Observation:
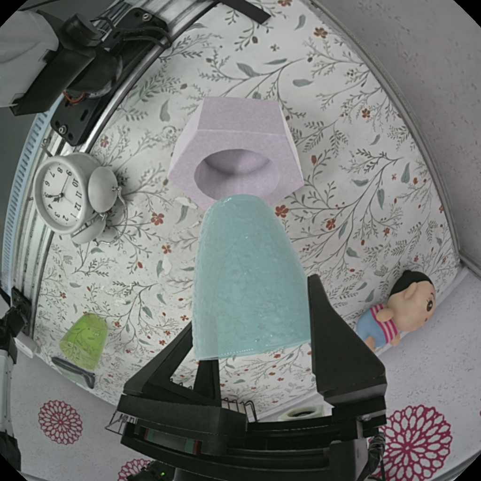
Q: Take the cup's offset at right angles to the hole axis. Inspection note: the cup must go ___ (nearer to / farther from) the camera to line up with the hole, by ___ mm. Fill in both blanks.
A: Nearer to, 6 mm
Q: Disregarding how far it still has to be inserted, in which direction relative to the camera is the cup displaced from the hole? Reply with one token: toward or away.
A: away
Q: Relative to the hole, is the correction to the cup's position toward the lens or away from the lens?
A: Toward the lens
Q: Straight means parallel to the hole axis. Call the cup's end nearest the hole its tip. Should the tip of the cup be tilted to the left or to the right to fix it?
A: The tip should be tilted to the right.
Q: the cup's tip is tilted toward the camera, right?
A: no
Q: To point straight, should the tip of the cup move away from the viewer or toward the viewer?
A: toward
